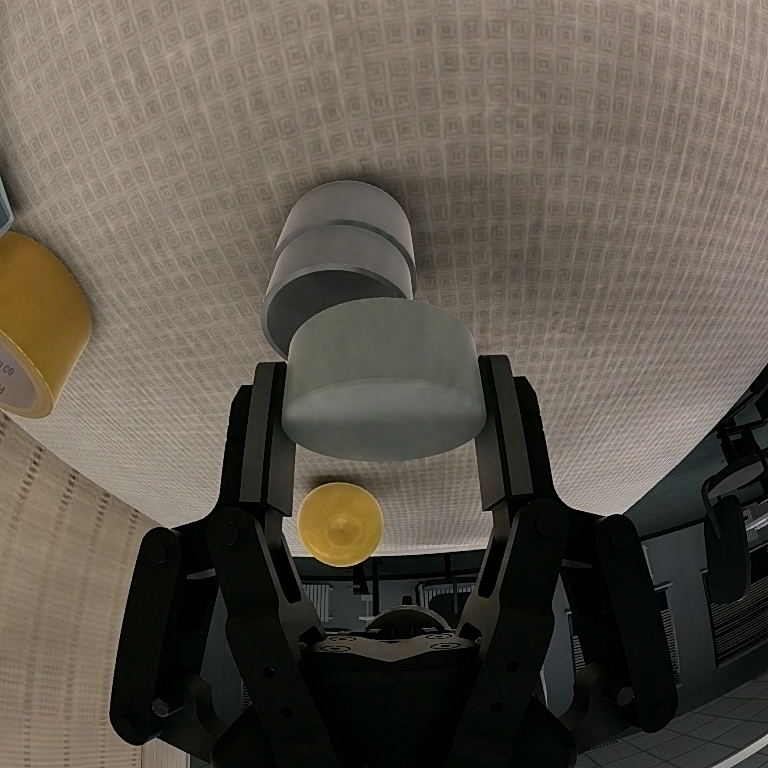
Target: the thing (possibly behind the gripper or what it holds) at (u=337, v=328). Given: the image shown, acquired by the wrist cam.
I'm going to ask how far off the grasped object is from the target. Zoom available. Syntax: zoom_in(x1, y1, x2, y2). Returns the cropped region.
zoom_in(260, 180, 650, 570)
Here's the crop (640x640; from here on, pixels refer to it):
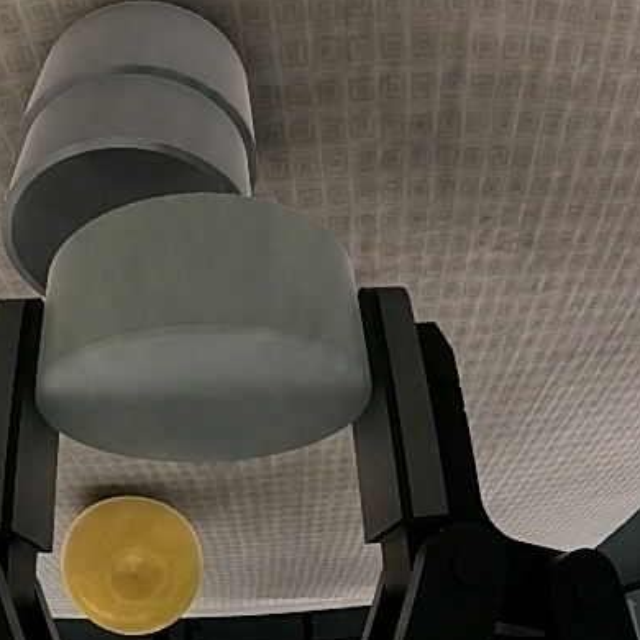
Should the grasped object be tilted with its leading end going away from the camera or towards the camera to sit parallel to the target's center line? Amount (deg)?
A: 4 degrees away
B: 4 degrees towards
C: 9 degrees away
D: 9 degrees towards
C
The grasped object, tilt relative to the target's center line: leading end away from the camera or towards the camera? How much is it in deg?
towards, 9 degrees
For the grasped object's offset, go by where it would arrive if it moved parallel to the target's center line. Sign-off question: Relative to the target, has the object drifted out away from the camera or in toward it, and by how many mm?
Out away from the camera, 3 mm
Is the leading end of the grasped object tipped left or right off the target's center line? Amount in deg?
left, 1 degree
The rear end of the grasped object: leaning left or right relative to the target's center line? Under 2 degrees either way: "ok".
ok
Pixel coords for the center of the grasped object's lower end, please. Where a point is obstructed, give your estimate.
(200, 293)
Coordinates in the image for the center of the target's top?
(126, 243)
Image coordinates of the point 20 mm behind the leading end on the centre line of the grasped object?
(203, 402)
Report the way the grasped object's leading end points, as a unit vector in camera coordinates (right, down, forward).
[-0.02, -0.88, 0.48]
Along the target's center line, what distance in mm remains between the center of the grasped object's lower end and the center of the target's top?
9 mm
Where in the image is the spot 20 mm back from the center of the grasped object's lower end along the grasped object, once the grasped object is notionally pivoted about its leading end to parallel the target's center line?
(202, 393)
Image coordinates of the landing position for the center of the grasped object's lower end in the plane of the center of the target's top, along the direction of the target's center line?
(200, 257)
